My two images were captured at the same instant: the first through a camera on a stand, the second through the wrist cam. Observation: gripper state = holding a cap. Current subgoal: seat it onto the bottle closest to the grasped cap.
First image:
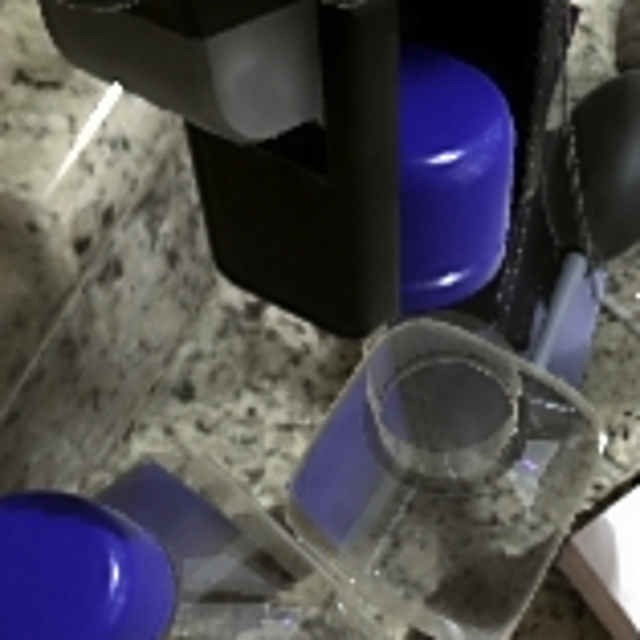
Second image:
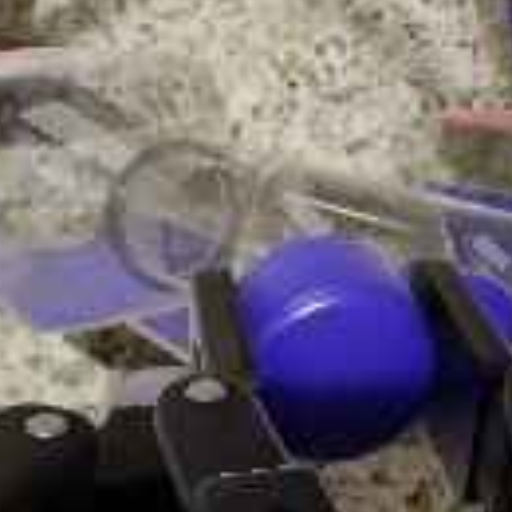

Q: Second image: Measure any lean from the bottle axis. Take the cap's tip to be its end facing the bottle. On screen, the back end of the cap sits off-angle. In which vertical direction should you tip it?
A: Up

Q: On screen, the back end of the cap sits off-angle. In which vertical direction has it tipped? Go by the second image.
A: Down

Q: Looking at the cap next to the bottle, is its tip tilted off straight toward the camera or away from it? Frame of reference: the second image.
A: Its tip is tilted off away from the camera.

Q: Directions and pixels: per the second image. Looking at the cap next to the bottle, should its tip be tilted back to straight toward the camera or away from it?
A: Its tip should be tilted back toward the camera.

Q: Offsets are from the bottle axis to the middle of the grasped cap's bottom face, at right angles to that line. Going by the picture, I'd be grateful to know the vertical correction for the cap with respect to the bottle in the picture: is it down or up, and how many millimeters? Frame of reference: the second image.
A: Up, 9 mm

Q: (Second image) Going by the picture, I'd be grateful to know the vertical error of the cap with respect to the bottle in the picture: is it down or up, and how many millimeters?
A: Down, 9 mm
